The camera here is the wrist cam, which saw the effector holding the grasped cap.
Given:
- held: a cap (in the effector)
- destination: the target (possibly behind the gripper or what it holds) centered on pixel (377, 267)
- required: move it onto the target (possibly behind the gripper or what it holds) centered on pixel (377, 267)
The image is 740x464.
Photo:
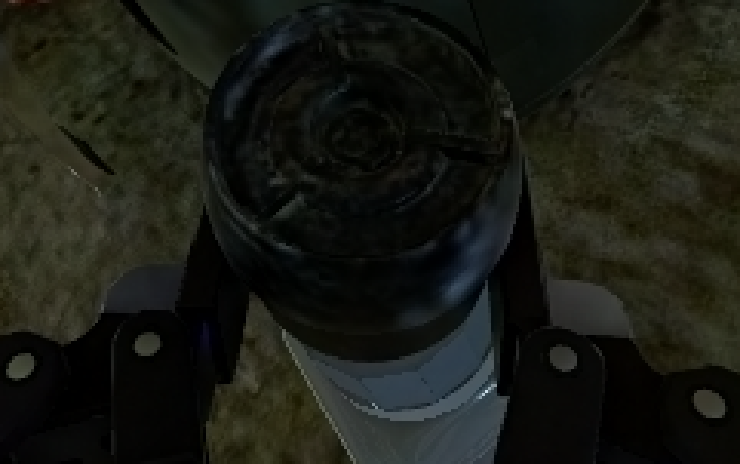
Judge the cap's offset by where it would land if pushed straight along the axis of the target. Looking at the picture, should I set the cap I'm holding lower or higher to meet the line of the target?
lower
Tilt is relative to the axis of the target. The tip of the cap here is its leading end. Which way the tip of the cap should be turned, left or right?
It should be turned to the right.
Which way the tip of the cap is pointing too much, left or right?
It points too much to the left.
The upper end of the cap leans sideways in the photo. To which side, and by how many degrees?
Right, 13°
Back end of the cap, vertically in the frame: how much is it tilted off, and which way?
2°, up
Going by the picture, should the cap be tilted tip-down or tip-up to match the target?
tip-up
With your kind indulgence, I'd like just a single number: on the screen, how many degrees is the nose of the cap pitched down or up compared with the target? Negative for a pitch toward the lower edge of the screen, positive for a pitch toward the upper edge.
-2°
